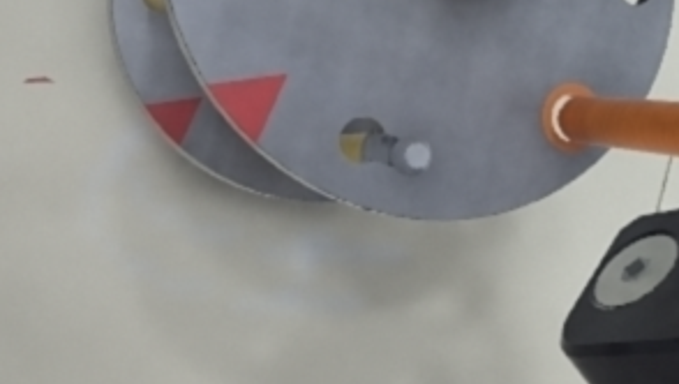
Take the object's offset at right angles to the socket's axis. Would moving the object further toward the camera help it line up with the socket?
No
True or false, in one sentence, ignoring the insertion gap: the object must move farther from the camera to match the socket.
True, it must move farther from the camera.
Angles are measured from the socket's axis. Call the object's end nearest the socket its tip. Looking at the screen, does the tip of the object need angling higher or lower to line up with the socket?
Lower
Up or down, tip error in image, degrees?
Up 5°
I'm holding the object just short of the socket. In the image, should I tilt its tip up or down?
Down
